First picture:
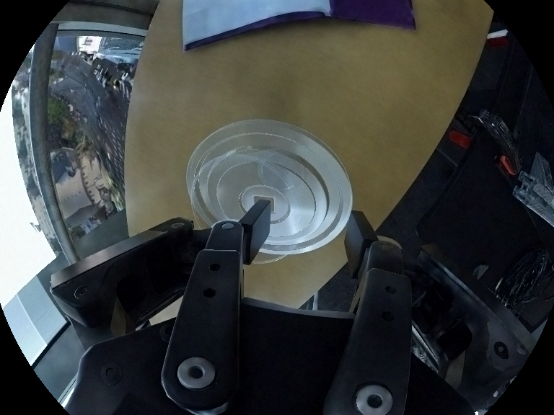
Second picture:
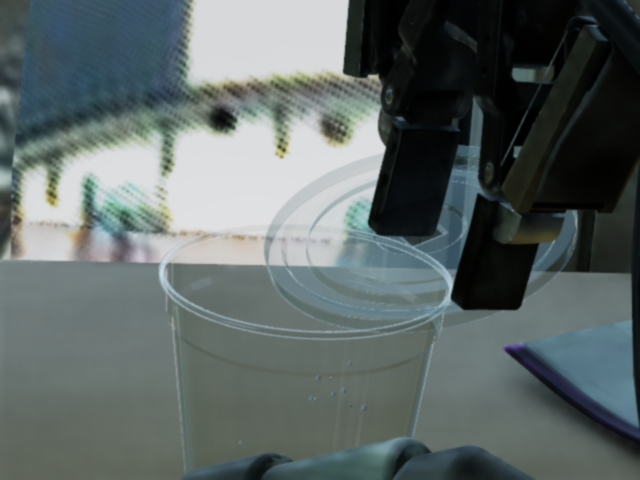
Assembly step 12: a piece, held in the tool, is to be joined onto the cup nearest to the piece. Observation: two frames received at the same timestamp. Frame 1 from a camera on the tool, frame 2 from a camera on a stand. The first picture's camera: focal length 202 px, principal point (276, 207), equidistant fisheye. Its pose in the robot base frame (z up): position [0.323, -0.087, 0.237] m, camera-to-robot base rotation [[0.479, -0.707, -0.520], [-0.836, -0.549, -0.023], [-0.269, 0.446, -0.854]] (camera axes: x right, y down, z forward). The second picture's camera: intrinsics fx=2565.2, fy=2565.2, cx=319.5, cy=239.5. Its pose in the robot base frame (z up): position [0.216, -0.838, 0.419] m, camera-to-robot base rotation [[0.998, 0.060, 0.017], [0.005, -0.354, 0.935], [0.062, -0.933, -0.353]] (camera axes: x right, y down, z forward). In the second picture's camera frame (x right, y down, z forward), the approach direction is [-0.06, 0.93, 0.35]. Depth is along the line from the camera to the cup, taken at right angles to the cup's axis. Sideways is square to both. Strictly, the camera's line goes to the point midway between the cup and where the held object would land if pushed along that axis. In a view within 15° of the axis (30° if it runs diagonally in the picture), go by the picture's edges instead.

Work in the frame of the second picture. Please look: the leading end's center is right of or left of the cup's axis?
Right

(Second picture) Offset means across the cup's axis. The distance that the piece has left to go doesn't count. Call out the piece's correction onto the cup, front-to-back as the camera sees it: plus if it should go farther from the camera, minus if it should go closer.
+9.5 mm

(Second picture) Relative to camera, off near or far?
Near

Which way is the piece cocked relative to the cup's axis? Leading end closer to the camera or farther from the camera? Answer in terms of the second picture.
Farther

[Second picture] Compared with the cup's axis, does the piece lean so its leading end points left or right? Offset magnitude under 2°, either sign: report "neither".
Right
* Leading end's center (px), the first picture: (265, 200)
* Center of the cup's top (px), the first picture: (240, 216)
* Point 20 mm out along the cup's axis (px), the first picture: (228, 230)
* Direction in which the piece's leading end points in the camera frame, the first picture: [0.18, -0.68, 0.71]
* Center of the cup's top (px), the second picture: (306, 275)
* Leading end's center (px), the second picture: (421, 241)
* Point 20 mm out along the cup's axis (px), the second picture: (310, 217)
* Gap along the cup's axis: 18.0 mm
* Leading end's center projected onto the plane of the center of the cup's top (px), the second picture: (417, 294)
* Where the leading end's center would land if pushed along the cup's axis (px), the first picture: (274, 189)
